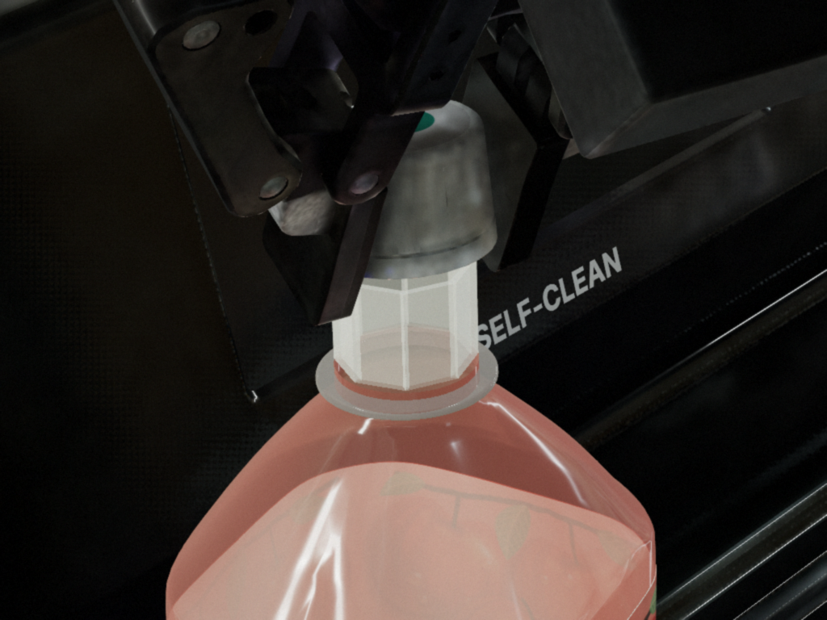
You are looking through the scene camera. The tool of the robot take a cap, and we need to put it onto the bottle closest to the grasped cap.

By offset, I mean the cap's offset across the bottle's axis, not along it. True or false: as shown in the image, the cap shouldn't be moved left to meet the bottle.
False
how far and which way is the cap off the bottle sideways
1 mm right
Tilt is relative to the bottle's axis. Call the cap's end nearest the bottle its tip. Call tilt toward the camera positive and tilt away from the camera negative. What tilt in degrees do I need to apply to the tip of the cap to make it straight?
-3°
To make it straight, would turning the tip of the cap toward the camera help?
No
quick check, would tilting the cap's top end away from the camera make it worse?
yes
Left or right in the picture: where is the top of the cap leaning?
Left
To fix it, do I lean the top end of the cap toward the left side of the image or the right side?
Right side
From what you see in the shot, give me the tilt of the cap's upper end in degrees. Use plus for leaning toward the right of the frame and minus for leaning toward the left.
-3°
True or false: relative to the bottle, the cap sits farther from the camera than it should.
False
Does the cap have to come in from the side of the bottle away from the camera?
No
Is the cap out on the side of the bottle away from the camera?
No
